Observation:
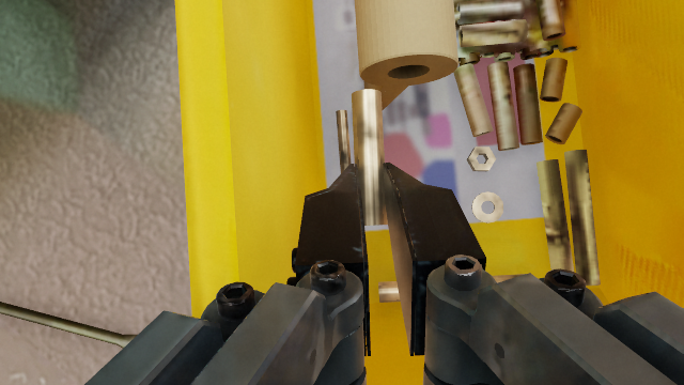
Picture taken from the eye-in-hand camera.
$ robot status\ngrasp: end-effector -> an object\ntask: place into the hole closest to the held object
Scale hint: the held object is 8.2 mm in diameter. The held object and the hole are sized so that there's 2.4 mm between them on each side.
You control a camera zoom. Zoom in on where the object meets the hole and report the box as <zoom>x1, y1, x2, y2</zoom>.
<zoom>190, 10, 440, 260</zoom>
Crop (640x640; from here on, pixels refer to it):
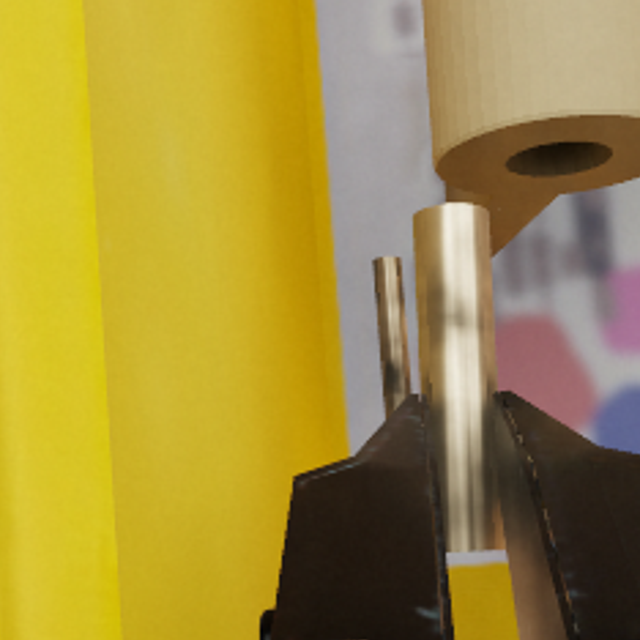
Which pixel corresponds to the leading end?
x=450, y=214
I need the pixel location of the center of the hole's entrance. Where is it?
x=558, y=159
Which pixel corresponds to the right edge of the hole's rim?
x=613, y=154
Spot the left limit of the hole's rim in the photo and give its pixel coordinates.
x=504, y=165
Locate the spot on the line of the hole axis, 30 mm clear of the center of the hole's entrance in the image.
x=576, y=402
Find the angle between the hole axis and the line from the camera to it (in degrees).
72.4°
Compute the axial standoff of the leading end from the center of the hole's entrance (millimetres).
10.1 mm
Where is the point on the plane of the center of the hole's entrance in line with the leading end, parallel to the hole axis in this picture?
x=444, y=124
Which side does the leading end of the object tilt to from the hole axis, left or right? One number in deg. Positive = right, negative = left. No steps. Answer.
1.2
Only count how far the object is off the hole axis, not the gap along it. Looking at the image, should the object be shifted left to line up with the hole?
No
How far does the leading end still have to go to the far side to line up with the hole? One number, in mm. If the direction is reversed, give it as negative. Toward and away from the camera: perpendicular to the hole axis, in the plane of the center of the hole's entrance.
16.3
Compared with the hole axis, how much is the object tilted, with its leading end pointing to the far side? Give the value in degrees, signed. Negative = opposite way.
0.5
